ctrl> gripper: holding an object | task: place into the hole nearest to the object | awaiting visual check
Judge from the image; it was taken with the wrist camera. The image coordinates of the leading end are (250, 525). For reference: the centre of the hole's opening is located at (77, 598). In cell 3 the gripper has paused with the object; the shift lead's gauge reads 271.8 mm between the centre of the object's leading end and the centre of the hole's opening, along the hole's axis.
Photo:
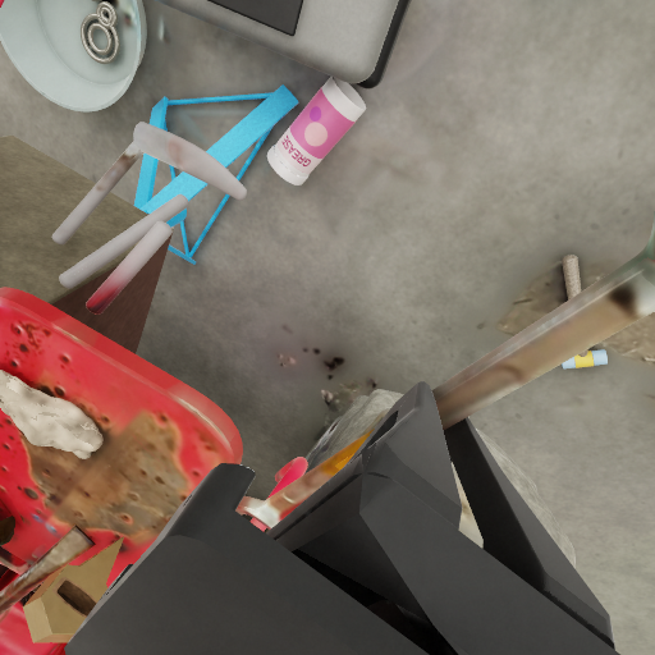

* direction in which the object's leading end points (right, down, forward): [-0.45, 0.50, 0.74]
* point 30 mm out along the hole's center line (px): (91, 591)
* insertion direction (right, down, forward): [-0.68, 0.51, 0.53]
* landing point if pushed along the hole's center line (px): (70, 612)
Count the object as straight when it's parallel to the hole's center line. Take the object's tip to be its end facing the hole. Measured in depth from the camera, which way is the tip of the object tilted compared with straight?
Away from the camera
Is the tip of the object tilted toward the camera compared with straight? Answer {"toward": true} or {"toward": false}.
{"toward": false}
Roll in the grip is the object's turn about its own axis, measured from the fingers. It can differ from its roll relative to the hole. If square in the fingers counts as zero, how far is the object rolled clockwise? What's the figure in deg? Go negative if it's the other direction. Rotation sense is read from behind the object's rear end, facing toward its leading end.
1
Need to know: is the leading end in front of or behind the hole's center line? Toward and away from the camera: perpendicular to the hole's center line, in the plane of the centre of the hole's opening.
in front
